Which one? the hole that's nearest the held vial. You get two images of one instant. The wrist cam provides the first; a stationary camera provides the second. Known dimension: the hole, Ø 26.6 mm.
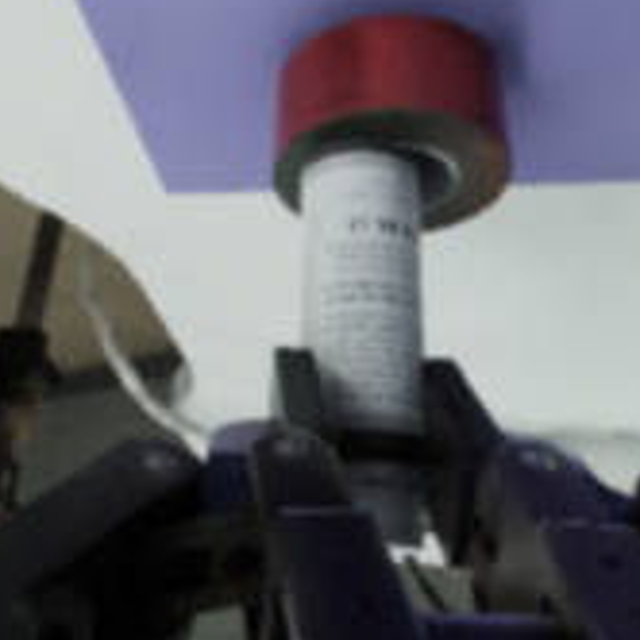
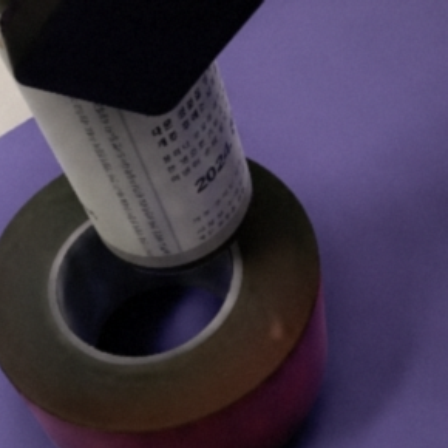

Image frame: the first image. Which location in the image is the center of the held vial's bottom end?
(359, 165)

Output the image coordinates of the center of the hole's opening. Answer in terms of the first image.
(390, 181)

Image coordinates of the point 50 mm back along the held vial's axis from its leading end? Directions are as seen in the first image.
(361, 396)

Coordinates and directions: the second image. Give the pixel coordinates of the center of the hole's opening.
(142, 277)

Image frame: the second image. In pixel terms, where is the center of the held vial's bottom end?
(175, 210)

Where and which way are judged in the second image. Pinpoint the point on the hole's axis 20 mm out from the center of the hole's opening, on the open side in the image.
(112, 202)

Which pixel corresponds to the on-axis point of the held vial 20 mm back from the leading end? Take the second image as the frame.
(144, 135)

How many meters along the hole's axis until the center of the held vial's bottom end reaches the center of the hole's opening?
0.002 m

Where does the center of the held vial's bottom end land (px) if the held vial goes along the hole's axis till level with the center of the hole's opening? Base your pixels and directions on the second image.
(177, 217)

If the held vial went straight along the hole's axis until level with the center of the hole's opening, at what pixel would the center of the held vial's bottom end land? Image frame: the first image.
(359, 158)

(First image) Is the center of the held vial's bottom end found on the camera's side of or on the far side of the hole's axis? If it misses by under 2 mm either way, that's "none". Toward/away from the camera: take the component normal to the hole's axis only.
camera's side

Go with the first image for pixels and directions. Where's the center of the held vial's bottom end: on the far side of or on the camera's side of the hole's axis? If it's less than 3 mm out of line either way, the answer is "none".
camera's side

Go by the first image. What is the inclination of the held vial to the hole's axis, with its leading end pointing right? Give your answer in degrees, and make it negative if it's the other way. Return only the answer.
-1

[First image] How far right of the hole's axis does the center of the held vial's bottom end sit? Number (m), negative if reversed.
-0.007

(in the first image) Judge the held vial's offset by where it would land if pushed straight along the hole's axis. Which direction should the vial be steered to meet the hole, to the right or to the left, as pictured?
It should be steered to the right.

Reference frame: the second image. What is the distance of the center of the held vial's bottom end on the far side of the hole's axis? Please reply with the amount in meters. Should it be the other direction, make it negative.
+0.008

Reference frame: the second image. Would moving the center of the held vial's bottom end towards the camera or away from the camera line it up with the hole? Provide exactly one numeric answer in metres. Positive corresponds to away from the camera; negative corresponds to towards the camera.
-0.008

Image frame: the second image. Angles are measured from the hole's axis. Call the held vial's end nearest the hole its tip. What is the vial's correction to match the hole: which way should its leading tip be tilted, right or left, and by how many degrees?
Left, 3 degrees

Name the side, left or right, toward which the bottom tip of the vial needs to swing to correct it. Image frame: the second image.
left
